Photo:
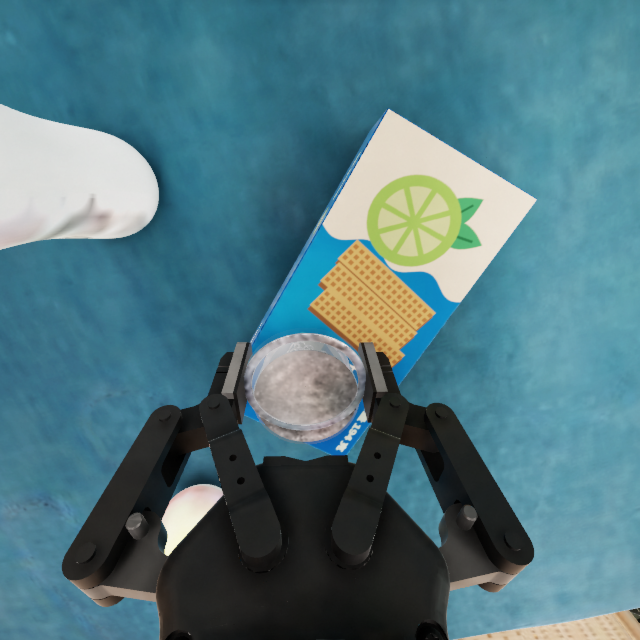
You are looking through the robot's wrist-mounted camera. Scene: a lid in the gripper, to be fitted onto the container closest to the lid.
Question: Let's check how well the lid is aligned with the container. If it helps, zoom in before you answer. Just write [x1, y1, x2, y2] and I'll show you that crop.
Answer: [180, 210, 420, 450]
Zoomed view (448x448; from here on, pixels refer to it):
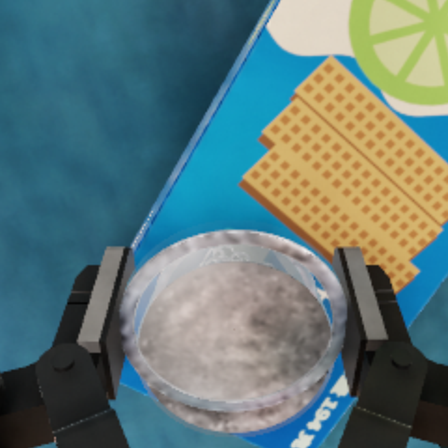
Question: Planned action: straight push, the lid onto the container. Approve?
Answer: No. Swing the lid's rear end 11° closer to the camera, pivoting on its leading end. Move the lid 0.016 m farther from the camera. Then slide it straight on.
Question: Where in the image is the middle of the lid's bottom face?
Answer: (234, 315)
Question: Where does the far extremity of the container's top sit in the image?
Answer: (235, 435)
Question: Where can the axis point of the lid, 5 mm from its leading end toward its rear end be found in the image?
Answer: (234, 327)
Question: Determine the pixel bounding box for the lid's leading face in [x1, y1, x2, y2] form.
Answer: [122, 220, 343, 395]
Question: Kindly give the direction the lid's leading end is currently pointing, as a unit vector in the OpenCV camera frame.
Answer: [-0.06, -0.48, 0.88]
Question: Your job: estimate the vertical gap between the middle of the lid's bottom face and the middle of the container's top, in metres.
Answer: 0.008 m
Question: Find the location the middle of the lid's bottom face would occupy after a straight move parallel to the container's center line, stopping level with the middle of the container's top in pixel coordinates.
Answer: (234, 301)
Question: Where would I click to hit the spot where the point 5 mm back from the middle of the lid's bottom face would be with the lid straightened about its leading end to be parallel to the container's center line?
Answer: (234, 324)
